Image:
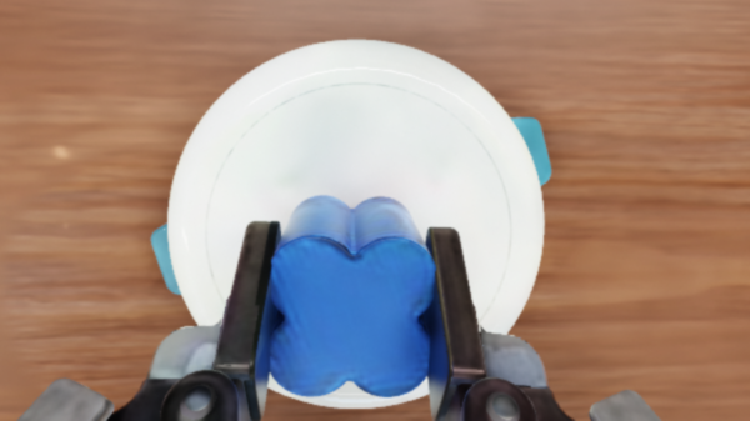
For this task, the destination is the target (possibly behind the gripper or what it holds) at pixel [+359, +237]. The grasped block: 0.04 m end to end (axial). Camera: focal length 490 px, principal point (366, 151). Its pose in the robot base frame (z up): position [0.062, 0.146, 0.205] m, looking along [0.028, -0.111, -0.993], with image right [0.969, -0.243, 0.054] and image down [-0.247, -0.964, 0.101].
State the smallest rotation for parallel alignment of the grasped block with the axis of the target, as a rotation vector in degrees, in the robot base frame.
[-1, 1, 0]

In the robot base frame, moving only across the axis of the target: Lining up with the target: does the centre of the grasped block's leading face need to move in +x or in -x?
+x

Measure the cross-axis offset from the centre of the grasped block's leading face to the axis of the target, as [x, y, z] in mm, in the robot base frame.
[3.9, 3.9, 0.0]

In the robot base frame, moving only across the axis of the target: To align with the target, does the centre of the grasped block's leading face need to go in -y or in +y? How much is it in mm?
+y, 3.9 mm

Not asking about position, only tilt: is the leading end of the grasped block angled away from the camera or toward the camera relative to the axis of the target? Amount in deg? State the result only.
toward, 1°

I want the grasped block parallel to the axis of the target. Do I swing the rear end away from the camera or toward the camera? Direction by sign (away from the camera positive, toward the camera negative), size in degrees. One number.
-1

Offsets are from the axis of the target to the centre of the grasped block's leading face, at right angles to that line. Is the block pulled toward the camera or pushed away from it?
pushed
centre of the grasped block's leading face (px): (350, 256)
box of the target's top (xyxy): [174, 54, 537, 407]
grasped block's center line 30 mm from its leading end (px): (351, 299)
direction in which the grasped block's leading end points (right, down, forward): [-0.04, -0.13, 0.99]
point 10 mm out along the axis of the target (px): (361, 247)
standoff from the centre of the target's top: 3.3 mm
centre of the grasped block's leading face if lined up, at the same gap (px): (360, 240)
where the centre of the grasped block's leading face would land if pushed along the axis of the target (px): (350, 252)
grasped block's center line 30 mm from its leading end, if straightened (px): (353, 296)
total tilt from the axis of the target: 2°
